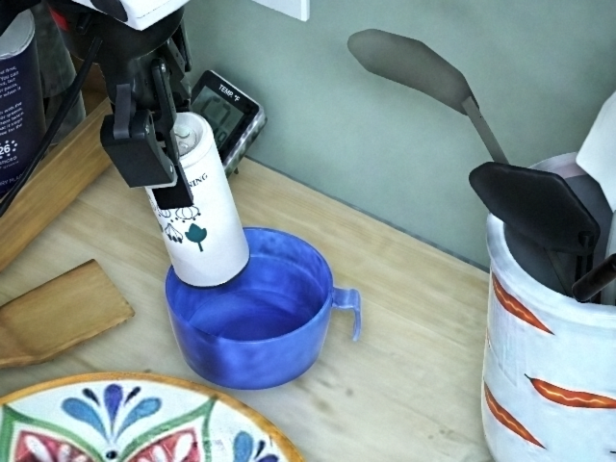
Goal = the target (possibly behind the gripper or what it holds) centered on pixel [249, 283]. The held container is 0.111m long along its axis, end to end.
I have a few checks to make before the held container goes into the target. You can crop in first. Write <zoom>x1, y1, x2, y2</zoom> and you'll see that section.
<zoom>20, 80, 380, 440</zoom>
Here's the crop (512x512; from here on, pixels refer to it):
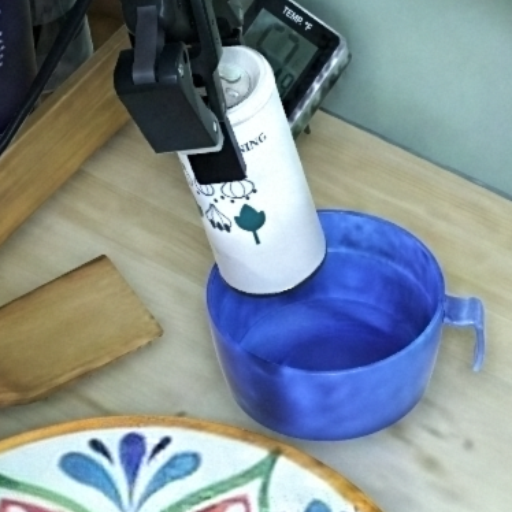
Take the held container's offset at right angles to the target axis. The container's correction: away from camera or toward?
Toward the camera.
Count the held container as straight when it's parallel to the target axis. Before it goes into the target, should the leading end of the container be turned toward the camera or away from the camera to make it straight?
toward
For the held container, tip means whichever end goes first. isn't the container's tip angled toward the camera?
no
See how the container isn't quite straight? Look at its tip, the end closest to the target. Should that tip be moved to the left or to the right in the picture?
Left
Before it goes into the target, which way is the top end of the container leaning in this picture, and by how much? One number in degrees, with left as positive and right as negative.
11°
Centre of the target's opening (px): (326,289)
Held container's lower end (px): (273,257)
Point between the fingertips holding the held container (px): (230,140)
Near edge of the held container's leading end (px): (275,298)
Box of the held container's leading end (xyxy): [219, 217, 327, 298]
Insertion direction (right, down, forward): [0.01, 0.73, 0.68]
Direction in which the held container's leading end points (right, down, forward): [0.20, 0.69, 0.70]
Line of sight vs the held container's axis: 46°
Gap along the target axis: 15.9 mm
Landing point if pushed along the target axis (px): (274,283)
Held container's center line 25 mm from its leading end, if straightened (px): (271,217)
